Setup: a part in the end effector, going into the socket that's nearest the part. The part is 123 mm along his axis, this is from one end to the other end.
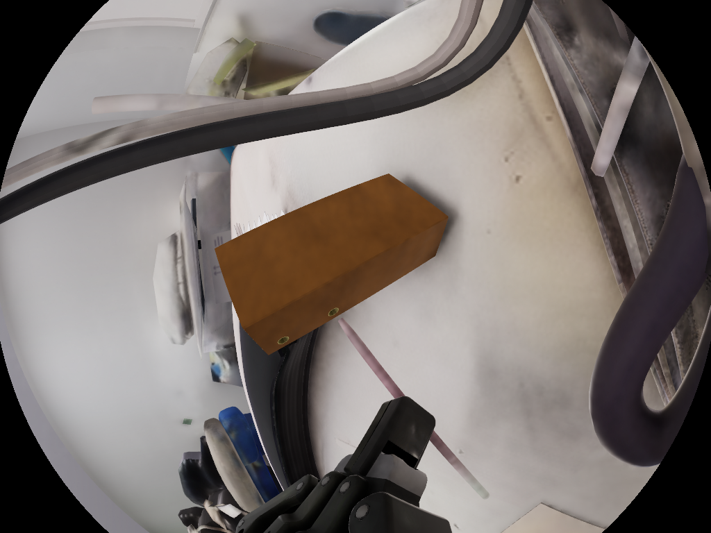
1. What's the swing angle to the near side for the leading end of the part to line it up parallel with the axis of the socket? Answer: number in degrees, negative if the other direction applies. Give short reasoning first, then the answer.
If it were straight, the part would be seen about 67° from end-on
It's seen about 83° from end-on
Its back end leans 83 - 67 = 16° to the far side, so its leading end points to the near side
Answer: -16
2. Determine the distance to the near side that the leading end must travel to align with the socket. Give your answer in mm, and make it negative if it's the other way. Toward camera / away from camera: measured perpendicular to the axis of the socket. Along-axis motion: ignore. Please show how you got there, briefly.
Leading end at [340, 319], socket at [333, 312]
Gap along the axis ≈ 5.0 mm
Pushed straight in, it lands at [334, 311]
Its miss has a component of 0.3 px to the near side
Scale that way ≈ 0.98 px/mm
Offset = 0.3 / 0.98 = 0.3 mm
Answer: -0.3
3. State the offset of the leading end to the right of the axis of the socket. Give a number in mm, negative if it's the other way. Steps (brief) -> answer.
Leading end at [340, 319], socket at [333, 312]
Gap along the axis ≈ 5.0 mm
Pushed straight in, it lands at [334, 311]
Its miss has a component of 1.2 px right
Scale that way ≈ 2.24 px/mm
Offset = 1.2 / 2.24 = 0.5 mm
Answer: 0.5
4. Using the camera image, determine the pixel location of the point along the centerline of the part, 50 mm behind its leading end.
[408, 408]
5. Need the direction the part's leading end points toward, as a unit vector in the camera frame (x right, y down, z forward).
[-0.59, -0.76, 0.26]
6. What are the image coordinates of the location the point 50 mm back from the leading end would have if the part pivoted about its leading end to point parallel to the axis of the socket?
[412, 413]
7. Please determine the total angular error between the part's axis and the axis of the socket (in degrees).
16°
